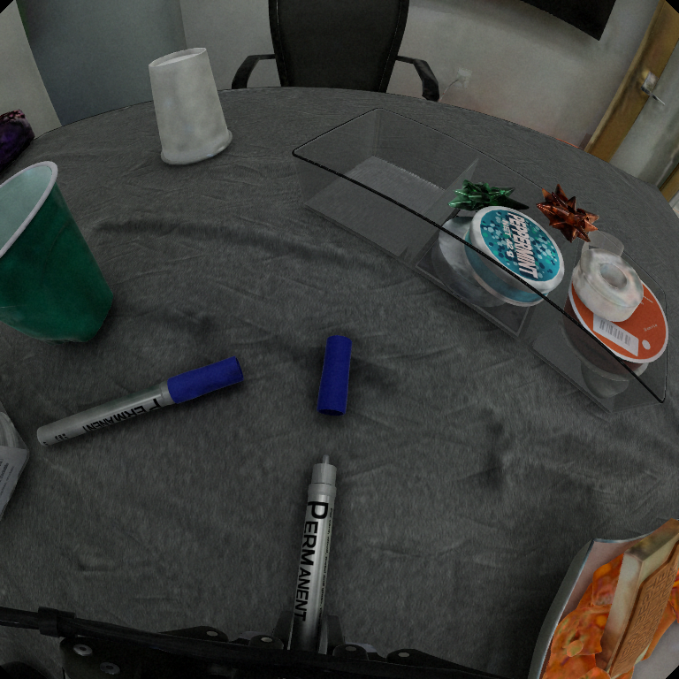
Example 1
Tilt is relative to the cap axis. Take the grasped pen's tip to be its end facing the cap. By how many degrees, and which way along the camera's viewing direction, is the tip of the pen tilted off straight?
16° away from the camera
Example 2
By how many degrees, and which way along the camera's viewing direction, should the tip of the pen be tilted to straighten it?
16° toward the camera
